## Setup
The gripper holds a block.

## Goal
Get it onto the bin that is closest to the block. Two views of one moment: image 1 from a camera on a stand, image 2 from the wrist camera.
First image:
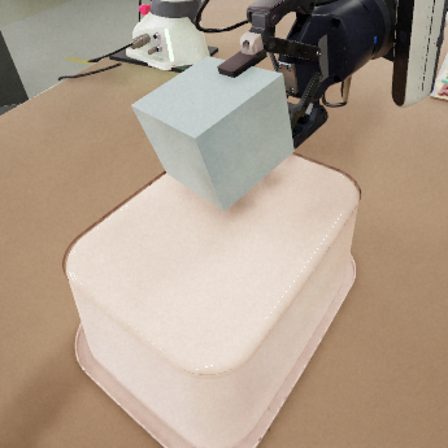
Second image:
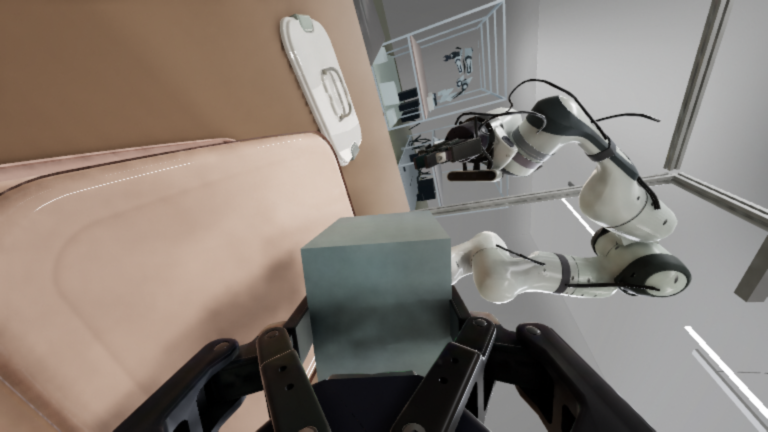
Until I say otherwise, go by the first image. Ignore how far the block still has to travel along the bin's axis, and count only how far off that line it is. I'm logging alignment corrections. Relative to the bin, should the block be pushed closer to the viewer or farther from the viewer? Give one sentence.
It should be pushed closer to the viewer.
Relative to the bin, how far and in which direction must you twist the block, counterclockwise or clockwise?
Twist it 12° counterclockwise.
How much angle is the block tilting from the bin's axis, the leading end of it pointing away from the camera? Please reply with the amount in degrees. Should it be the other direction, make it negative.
4
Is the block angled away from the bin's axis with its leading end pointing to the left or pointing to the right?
right
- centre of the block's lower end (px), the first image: (228, 163)
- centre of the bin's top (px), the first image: (224, 218)
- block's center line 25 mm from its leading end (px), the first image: (221, 143)
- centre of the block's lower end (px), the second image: (331, 288)
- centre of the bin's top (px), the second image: (296, 254)
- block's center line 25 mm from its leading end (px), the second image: (364, 286)
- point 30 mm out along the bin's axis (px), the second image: (326, 251)
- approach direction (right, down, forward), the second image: [-0.94, 0.14, 0.30]
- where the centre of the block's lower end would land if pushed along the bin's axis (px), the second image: (283, 290)
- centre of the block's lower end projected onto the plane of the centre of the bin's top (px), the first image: (228, 196)
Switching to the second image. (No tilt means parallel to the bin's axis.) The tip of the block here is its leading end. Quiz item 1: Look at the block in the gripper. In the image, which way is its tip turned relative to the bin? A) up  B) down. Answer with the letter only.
A
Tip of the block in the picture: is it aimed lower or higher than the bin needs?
higher
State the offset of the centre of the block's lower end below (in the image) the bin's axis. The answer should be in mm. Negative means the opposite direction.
28.3
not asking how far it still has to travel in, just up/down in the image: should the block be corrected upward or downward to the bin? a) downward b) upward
b
